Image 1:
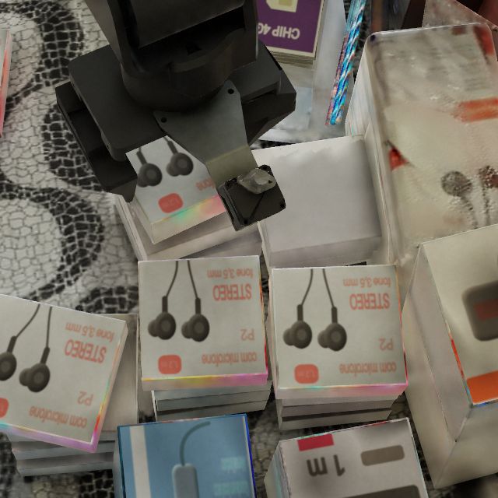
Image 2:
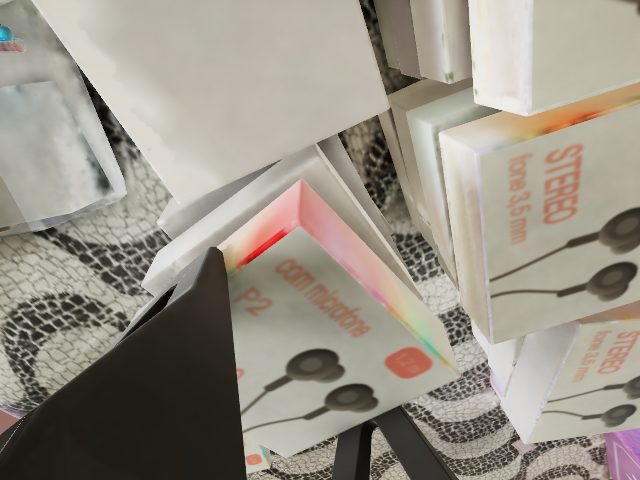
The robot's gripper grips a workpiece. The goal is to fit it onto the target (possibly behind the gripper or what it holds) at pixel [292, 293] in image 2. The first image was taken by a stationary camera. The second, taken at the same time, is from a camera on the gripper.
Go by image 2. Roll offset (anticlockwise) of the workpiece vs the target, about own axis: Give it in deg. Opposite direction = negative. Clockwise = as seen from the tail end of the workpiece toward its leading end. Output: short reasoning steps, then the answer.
Across its leading end, its midline runs from (222, 362) to (382, 260)
Matched to the target, that would run from (215, 357) to (389, 267)
So it's rolled about 6° anticlockwise
Answer: 6
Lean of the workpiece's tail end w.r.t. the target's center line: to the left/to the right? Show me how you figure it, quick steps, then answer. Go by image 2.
Leading end at (294, 317)
20 mm back along its center line: (291, 366)
If it were straight, that would be at (298, 362)
The difference has a component of 7.2 px to the left
At about 3.37 px/mm, that's 7.2 / 3.37 = 2.1 mm
Its tail end leans asin(2.1 / 20) = 6° that way, so its leading end points to the right
Answer: left
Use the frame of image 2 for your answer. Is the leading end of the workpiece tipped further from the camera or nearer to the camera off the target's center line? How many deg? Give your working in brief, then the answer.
If it were straight, the workpiece would be seen about 42° from end-on
It's seen about 46° from end-on
Its tail end leans 46 - 42 = 4° further from the camera, so its leading end points nearer to the camera
Answer: 4° nearer
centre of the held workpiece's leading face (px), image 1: (181, 174)
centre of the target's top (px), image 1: (181, 183)
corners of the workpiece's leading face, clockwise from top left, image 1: (101, 154), (207, 107), (262, 194), (153, 245)
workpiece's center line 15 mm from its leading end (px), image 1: (180, 161)
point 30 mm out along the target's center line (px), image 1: (181, 162)
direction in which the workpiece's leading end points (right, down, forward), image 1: [0.00, 0.49, 0.87]
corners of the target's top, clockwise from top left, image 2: (140, 286), (318, 156), (423, 299), (273, 388)
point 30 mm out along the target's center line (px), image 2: (297, 355)
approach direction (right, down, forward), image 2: [-0.13, -0.49, 0.86]
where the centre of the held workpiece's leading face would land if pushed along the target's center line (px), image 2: (292, 294)
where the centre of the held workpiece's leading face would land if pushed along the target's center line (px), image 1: (181, 183)
